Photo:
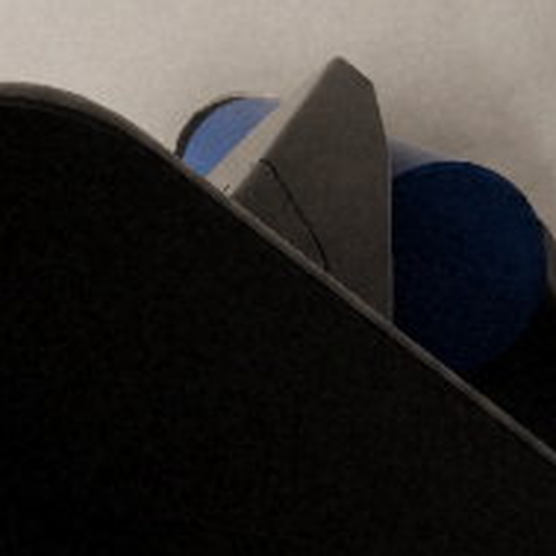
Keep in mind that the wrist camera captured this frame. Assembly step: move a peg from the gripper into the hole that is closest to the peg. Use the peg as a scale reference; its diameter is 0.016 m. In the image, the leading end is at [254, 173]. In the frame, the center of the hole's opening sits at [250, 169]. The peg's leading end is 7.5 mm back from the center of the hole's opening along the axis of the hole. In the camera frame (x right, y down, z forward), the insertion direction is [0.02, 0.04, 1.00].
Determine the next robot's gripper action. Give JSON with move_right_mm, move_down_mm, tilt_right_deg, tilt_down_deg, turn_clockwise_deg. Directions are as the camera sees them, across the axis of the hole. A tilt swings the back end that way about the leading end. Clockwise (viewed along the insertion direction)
{"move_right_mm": -0.1, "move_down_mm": -0.3, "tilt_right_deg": -13, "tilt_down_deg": -7, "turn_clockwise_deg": 0}
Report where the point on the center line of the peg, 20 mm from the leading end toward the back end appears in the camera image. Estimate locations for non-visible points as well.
[317, 205]
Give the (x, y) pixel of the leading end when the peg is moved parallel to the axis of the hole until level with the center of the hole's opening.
[251, 172]
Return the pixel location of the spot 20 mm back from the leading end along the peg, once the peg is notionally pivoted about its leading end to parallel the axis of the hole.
[266, 177]
